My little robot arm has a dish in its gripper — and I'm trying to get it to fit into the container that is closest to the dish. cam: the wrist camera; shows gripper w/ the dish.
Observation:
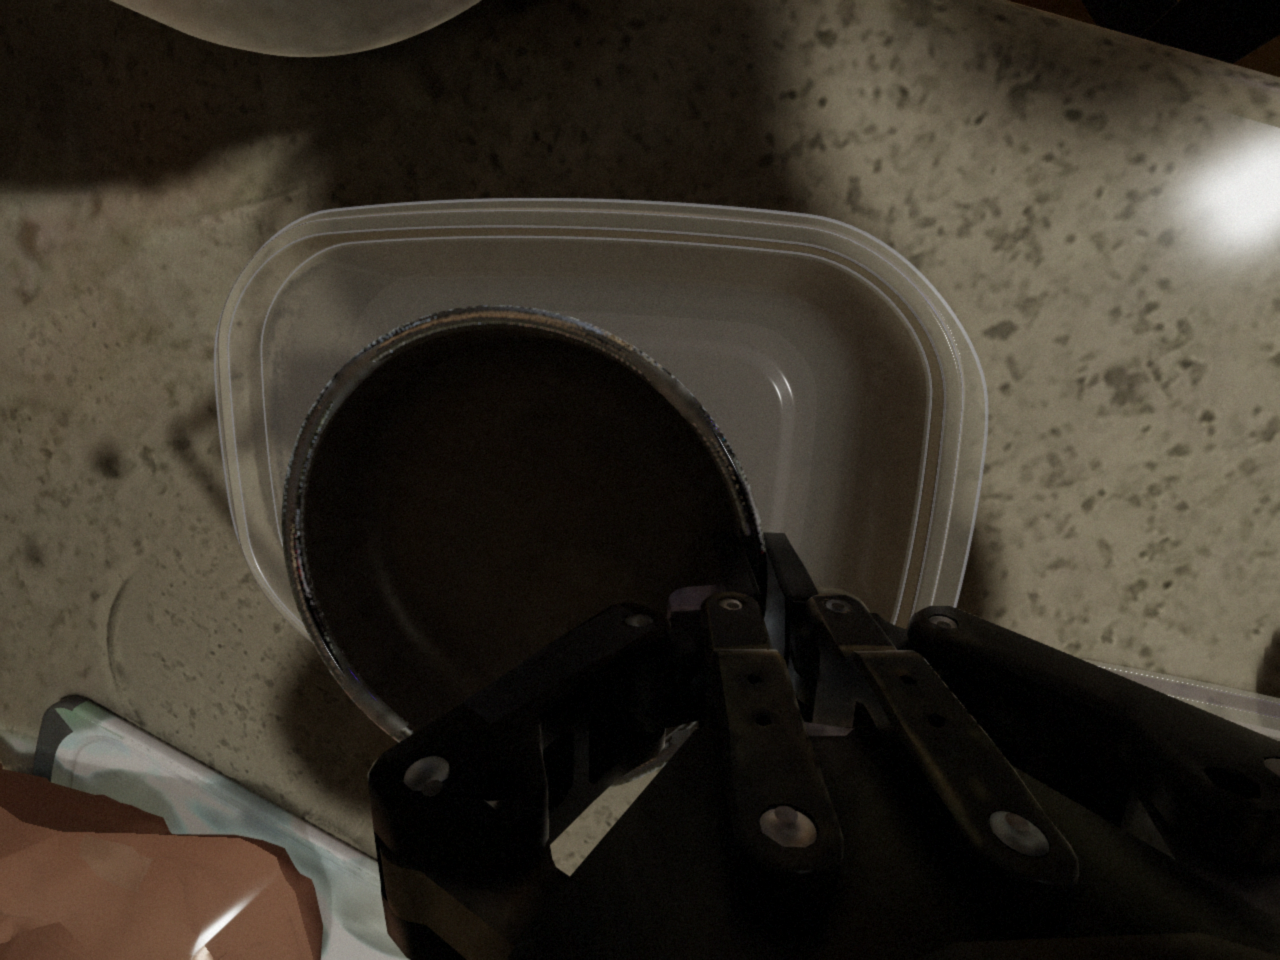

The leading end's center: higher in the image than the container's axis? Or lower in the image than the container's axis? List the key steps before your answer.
Leading end at x=541, y=539, container at x=539, y=481
Gap along the axis ≈ 7.3 mm
Pushed straight in, it lands at x=550, y=531
Its miss has a component of 49.5 px down in the image
Scale that way ≈ 3.12 px/mm
Offset = 49.5 / 3.12 = 15.9 mm
=> lower

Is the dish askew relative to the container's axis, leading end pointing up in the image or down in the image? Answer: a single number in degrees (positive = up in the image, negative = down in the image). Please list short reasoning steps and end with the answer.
Leading end at x=541, y=539
20 mm back along its center line: x=515, y=562
If it were straight, that would be at x=512, y=563
The difference has a component of 1.2 px up in the image
At about 3.47 px/mm, that's 1.2 / 3.47 = 0.3 mm
Its rear end leans asin(0.3 / 20) = 1° that way, so its leading end points down in the image
=> -1

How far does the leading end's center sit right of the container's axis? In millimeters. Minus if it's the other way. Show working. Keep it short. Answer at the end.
Leading end at x=541, y=539, container at x=539, y=481
Gap along the axis ≈ 7.3 mm
Pushed straight in, it lands at x=550, y=531
Its miss has a component of 10.0 px right
Scale that way ≈ 3.04 px/mm
Offset = 10.0 / 3.04 = 3.3 mm
=> 3.3

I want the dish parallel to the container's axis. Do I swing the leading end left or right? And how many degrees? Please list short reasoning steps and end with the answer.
Leading end at x=541, y=539
20 mm back along its center line: x=515, y=562
If it were straight, that would be at x=512, y=563
The difference has a component of 3.1 px right
At about 3.42 px/mm, that's 3.1 / 3.42 = 0.9 mm
Its rear end leans asin(0.9 / 20) = 3° that way, so its leading end points left
=> right, 3°

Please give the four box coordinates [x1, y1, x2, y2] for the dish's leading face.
[378, 353, 724, 703]

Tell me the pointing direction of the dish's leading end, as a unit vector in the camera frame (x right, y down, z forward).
[0.21, -0.23, 0.95]
